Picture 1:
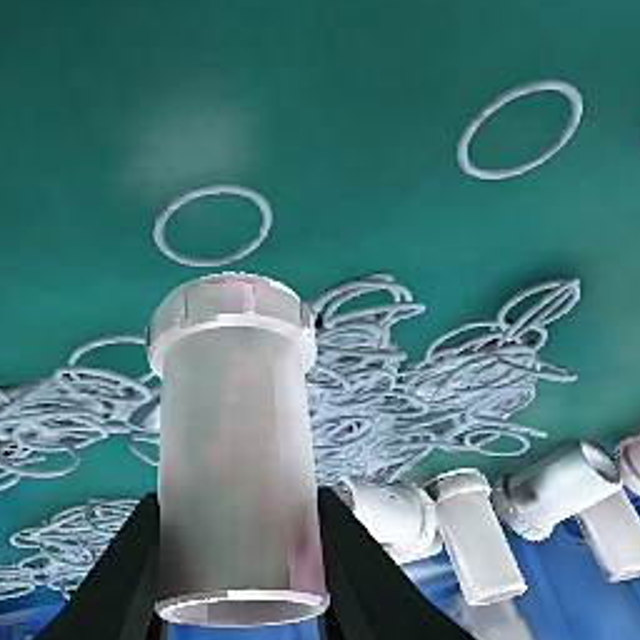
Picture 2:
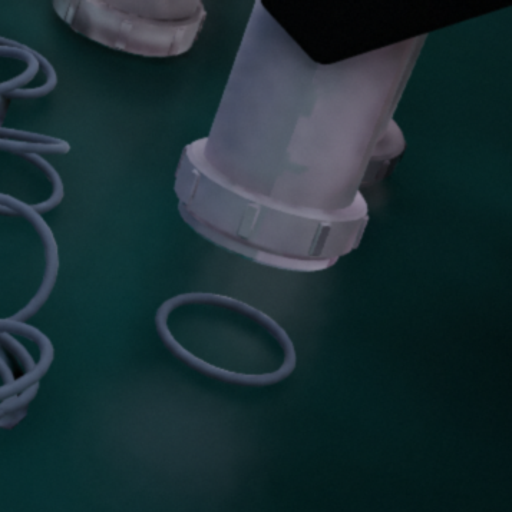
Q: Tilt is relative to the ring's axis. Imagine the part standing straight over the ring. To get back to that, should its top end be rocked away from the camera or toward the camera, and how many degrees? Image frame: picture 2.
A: Toward the camera, 9 degrees.

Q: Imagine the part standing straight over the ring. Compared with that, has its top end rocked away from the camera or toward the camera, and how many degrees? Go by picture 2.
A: Away from the camera, 9 degrees.

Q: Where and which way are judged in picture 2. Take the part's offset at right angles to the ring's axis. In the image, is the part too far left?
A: Yes
